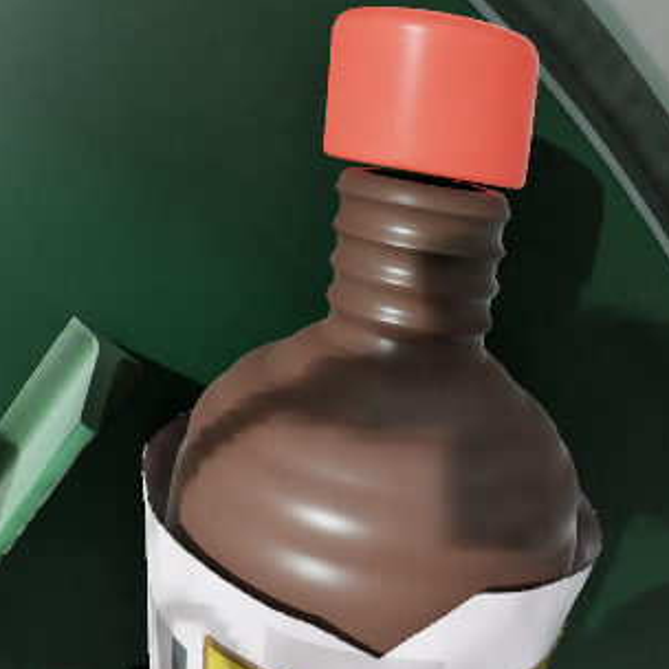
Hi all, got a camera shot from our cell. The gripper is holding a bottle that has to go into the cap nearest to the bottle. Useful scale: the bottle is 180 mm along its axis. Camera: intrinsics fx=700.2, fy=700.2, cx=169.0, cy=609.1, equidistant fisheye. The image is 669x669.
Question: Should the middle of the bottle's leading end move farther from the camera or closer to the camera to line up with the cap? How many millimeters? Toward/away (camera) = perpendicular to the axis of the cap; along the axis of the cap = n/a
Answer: Hard to tell from this view: probably between 13.0 mm closer and 13.0 mm farther. I'd look again from closer, or from another side.

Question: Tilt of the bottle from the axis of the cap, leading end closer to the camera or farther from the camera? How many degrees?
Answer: 0 degrees

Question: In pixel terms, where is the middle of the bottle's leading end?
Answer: (425, 179)

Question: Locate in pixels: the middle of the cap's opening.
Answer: (424, 167)

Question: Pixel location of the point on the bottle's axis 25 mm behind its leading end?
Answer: (403, 345)

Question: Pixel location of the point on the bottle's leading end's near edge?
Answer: (425, 185)

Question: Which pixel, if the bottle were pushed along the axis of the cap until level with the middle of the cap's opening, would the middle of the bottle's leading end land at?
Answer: (427, 167)

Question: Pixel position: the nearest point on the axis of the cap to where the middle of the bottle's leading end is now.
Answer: (422, 178)

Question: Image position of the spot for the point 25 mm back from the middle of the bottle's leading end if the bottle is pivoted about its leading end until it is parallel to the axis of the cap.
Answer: (402, 344)

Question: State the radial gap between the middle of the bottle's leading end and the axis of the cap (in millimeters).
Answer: 0.4
